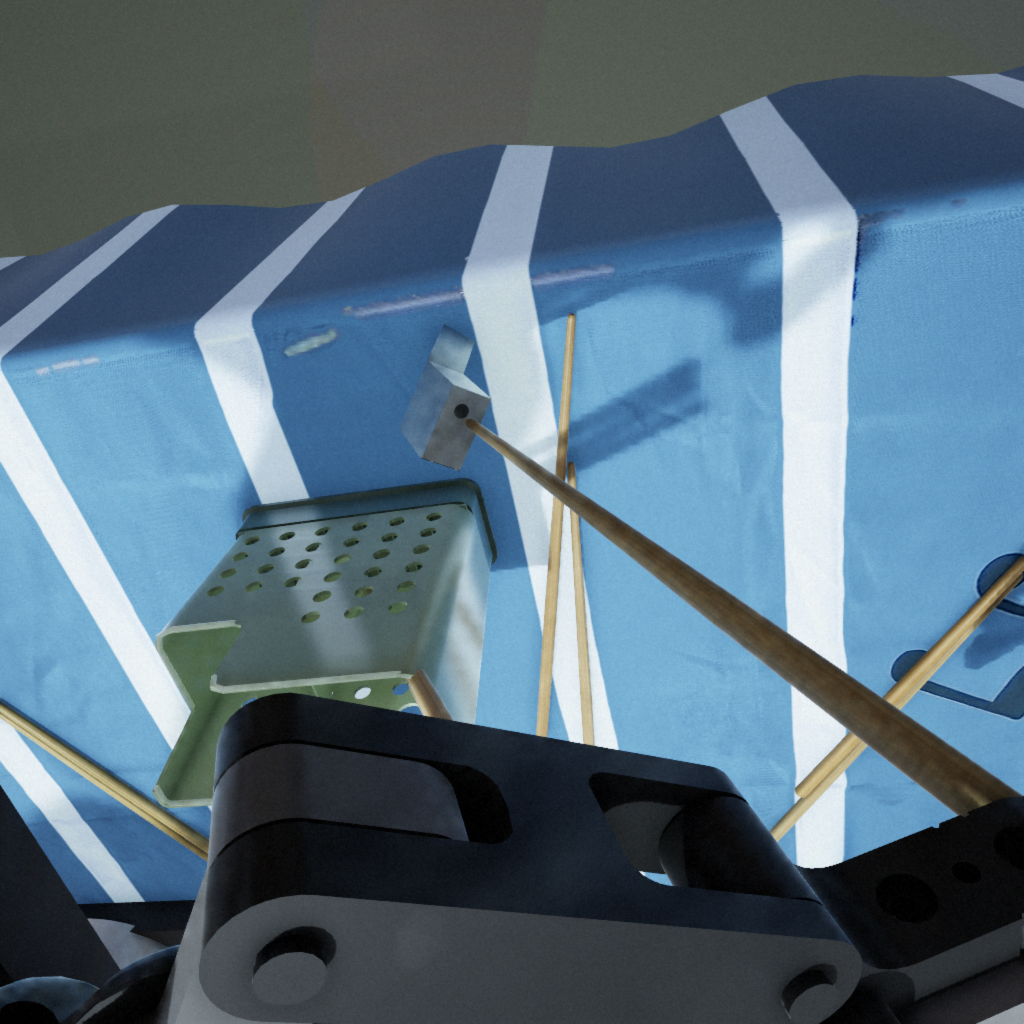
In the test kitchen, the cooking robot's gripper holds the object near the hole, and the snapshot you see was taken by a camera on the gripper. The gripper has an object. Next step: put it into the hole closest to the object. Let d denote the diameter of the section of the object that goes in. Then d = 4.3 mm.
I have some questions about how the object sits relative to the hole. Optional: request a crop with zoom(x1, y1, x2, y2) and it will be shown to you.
zoom(410, 380, 510, 480)
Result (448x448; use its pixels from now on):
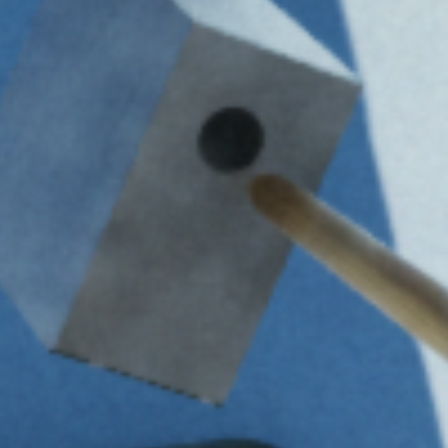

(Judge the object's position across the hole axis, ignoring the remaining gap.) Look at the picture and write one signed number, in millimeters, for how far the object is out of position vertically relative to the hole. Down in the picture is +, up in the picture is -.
+3.7 mm

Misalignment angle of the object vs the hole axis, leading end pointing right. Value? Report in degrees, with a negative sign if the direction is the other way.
-2

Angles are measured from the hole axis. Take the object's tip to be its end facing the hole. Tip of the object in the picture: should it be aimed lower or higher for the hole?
higher

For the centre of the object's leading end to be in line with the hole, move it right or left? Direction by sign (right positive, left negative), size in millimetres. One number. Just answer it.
-2.0

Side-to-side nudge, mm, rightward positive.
-2.0 mm
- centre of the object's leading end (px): (261, 187)
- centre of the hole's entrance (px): (230, 140)
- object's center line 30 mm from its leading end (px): (389, 281)
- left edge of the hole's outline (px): (197, 144)
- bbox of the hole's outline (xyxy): [197, 106, 263, 173]
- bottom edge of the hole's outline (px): (231, 173)
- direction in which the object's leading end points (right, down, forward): [-0.38, -0.34, 0.86]
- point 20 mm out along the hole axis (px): (302, 212)
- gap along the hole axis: 2.4 mm
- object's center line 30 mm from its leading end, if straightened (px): (375, 303)
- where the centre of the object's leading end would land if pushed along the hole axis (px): (253, 179)
